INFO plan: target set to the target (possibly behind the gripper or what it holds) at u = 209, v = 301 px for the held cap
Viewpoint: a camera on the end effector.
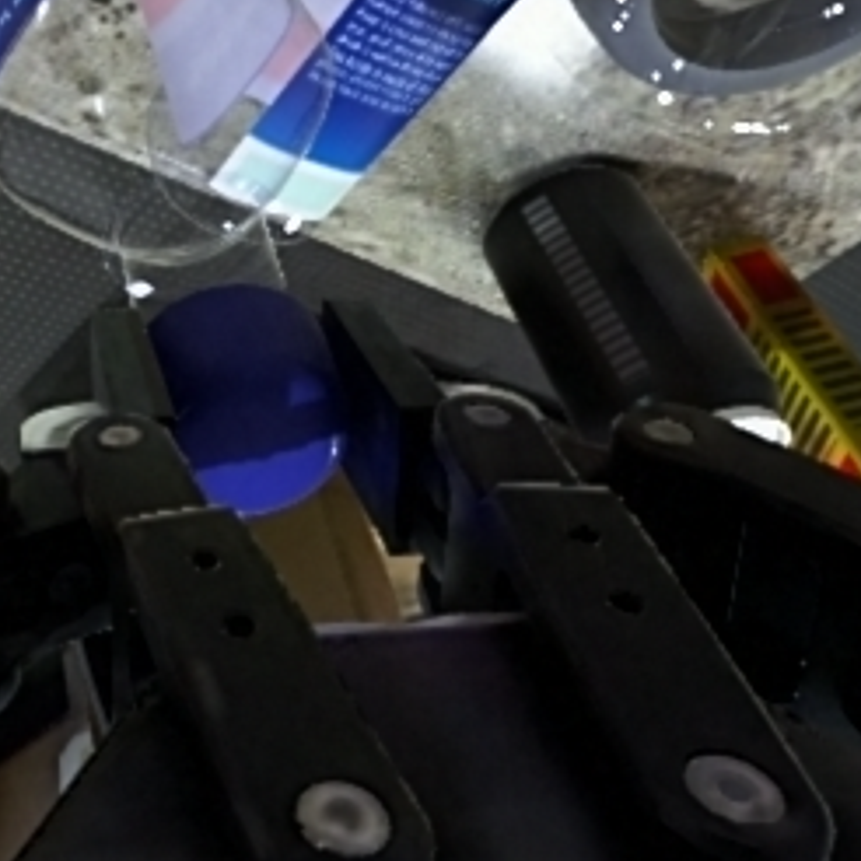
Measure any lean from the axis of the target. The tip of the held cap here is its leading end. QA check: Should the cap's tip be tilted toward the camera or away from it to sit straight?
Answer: The tip should be tilted 13° toward the camera.
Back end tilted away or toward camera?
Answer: toward
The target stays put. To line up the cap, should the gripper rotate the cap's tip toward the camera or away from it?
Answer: Rotate the tip 13° toward the camera.
